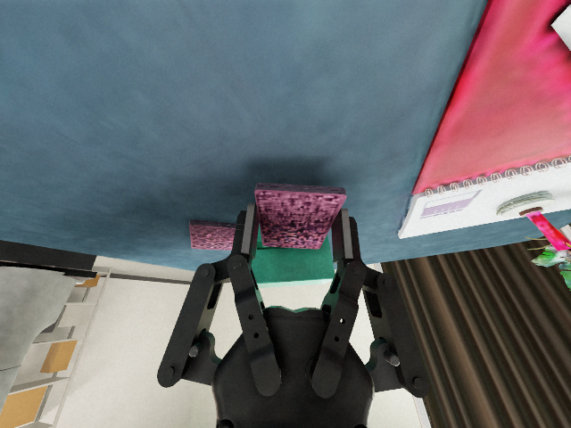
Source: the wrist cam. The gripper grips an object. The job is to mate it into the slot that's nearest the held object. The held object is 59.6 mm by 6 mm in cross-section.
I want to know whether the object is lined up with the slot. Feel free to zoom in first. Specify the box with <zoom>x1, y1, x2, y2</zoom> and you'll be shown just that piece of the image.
<zoom>220, 150, 350, 280</zoom>
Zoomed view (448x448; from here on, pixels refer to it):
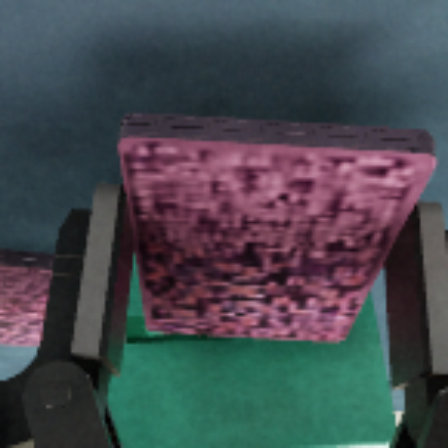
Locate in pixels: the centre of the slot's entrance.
(220, 325)
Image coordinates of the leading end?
(245, 328)
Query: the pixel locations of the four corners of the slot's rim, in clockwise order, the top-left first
(123, 316), (313, 309), (317, 335), (123, 343)
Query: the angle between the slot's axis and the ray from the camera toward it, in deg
19.0°
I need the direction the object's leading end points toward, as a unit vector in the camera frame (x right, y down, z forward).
[-0.04, 0.55, 0.84]
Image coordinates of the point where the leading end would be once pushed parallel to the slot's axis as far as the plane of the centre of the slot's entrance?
(240, 340)
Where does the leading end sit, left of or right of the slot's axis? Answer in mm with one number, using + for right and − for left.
+8
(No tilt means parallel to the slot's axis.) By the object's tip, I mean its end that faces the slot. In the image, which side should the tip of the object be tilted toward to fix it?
Left
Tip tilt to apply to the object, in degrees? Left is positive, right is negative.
+3.8°
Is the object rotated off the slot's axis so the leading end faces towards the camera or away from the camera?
towards
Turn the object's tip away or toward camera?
away
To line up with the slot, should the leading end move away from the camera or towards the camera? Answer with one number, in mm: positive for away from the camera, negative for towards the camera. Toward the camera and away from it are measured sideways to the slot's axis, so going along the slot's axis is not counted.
+3
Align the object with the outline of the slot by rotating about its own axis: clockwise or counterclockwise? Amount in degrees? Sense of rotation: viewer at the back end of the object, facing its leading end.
counterclockwise, 6.7°
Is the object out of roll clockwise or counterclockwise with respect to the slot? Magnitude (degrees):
clockwise, 6.7°
